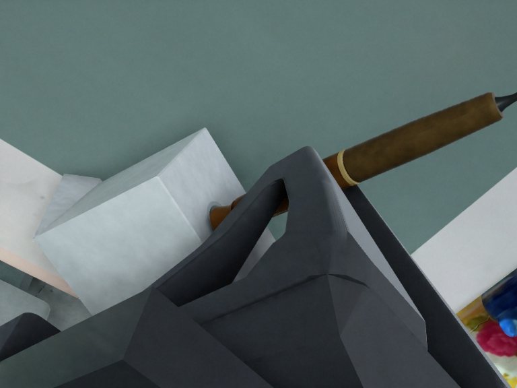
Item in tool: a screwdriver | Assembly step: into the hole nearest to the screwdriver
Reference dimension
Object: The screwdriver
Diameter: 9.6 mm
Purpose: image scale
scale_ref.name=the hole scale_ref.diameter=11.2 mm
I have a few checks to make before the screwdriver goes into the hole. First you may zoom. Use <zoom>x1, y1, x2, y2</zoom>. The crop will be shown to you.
<zoom>150, 190, 250, 290</zoom>
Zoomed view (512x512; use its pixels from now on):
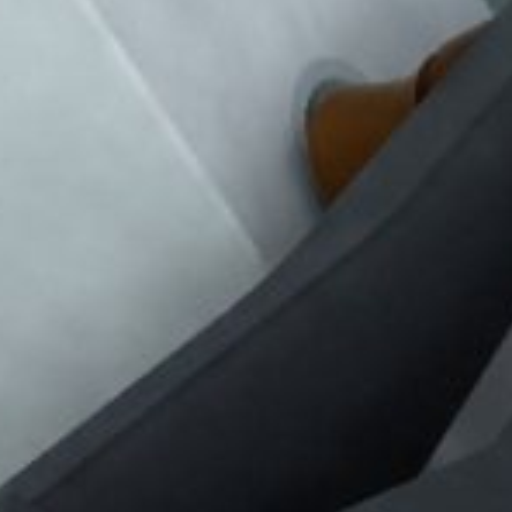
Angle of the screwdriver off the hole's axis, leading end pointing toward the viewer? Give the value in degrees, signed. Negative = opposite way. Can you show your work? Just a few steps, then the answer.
If it were straight, the screwdriver would be seen about 60° from end-on
It's seen about 48° from end-on
Its tail end leans 60 - 48 = 12° toward the viewer, so its leading end points away from the viewer
Answer: -12
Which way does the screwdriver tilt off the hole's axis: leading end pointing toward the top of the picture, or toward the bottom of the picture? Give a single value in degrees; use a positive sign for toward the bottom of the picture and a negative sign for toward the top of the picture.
0
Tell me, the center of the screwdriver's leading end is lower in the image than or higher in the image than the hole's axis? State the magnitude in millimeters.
lower, 0.2 mm
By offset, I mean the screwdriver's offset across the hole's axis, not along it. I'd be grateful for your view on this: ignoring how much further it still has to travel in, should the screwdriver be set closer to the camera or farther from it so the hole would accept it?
farther
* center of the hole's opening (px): (360, 159)
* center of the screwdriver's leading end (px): (361, 162)
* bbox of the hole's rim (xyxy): [305, 77, 412, 242]
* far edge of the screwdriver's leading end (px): (409, 141)
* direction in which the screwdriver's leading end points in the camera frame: [-0.73, 0.32, 0.60]
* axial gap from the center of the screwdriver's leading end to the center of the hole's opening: 4.7 mm
